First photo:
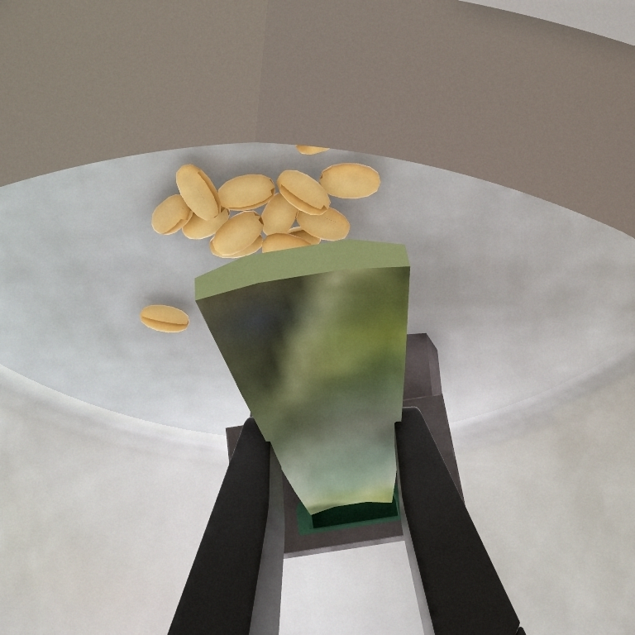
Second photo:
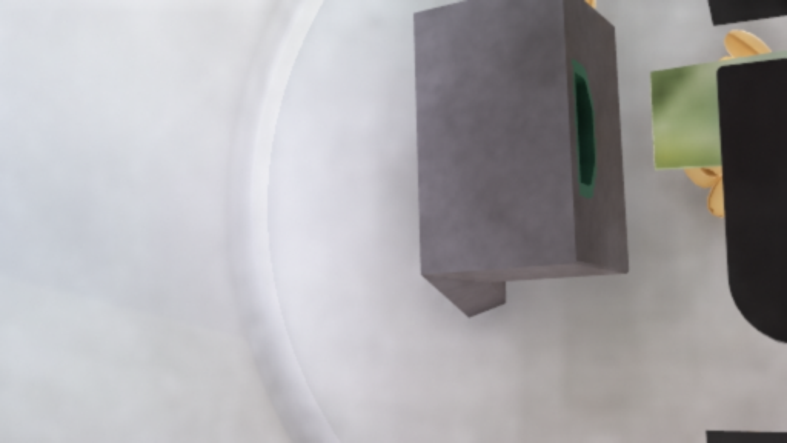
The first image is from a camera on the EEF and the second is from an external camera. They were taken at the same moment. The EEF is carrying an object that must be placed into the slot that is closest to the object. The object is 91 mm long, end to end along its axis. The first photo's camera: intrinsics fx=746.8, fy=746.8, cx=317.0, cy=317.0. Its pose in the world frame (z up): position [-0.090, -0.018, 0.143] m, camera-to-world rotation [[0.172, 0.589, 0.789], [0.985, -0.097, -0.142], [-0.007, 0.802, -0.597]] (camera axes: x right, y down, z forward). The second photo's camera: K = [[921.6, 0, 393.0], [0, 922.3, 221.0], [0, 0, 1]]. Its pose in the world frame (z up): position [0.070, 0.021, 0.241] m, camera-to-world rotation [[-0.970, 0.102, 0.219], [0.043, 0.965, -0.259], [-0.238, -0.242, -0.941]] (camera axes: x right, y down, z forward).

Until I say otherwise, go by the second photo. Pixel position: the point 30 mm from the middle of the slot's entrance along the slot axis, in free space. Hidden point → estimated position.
x=754, y=106
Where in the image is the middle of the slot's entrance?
x=585, y=131
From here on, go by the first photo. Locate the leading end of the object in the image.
x=349, y=497
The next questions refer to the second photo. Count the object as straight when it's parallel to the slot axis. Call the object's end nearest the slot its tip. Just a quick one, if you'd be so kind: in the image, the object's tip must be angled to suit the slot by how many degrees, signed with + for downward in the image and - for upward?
+3°
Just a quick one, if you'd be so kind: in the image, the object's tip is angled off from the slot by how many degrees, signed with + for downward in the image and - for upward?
-3°
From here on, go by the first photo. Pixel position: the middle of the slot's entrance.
x=351, y=503
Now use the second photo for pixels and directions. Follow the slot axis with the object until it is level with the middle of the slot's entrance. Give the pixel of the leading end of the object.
x=585, y=132
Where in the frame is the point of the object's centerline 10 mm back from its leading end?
x=709, y=117
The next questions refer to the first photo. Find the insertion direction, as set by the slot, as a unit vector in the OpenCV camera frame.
[0.09, 0.32, 0.94]
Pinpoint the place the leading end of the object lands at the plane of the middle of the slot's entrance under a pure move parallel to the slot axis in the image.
x=352, y=502
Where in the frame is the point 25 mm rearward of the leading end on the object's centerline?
x=341, y=458
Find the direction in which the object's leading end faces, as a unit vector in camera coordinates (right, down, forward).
[0.10, 0.50, 0.86]
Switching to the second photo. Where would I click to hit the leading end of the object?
x=650, y=122
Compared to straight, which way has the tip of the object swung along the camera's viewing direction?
Toward the camera
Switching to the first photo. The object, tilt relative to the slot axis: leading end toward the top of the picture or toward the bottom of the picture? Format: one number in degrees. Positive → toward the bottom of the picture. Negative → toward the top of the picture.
11
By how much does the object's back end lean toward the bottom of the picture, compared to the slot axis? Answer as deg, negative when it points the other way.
-11
